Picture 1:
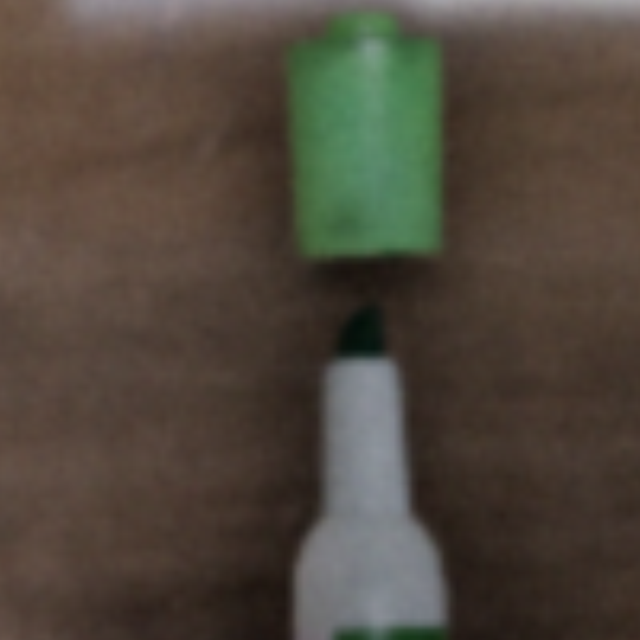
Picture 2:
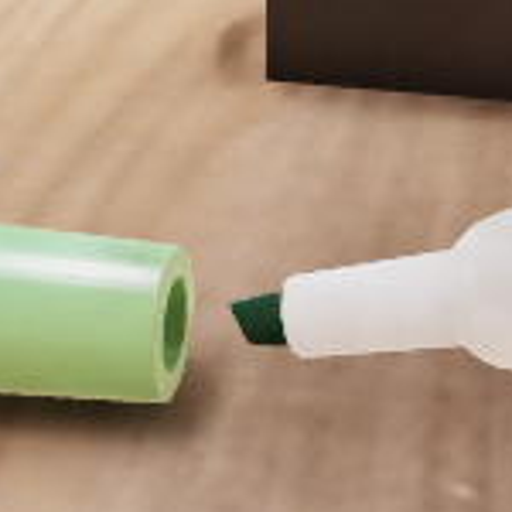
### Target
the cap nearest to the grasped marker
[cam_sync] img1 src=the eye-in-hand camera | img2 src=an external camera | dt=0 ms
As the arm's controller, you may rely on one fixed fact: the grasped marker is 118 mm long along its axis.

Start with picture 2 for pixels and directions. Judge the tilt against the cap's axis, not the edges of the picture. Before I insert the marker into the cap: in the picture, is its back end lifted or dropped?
Lifted

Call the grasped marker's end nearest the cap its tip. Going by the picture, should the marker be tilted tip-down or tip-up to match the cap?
tip-up

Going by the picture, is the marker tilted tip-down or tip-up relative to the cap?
tip-down

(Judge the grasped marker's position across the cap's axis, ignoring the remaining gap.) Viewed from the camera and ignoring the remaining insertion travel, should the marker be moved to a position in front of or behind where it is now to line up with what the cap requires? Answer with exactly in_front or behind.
behind

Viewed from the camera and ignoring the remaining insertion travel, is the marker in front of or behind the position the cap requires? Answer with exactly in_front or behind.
in_front

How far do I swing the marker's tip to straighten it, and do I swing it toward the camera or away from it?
8°, toward the camera

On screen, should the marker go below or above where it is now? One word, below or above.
below

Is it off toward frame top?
Yes
